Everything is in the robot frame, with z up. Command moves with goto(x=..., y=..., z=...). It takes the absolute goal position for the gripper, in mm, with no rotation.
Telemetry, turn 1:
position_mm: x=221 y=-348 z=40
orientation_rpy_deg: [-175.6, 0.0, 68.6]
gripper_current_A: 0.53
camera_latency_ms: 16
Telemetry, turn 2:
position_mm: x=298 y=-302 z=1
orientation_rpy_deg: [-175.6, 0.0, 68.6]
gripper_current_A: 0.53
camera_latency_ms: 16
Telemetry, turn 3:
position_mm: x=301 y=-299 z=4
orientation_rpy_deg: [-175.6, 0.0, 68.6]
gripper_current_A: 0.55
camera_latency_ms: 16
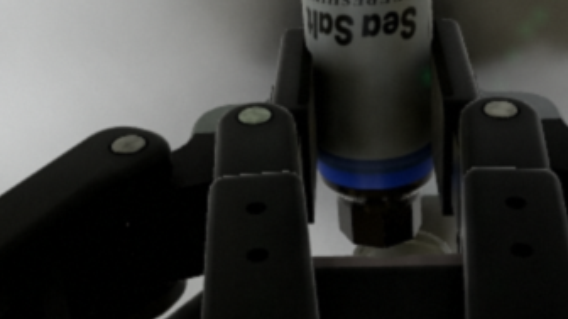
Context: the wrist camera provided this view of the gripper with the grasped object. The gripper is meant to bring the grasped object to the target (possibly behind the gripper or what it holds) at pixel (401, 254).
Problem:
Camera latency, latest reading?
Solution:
16 ms

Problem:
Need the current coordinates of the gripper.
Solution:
x=301 y=-299 z=4

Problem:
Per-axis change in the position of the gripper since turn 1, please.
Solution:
x=80 y=49 z=-36
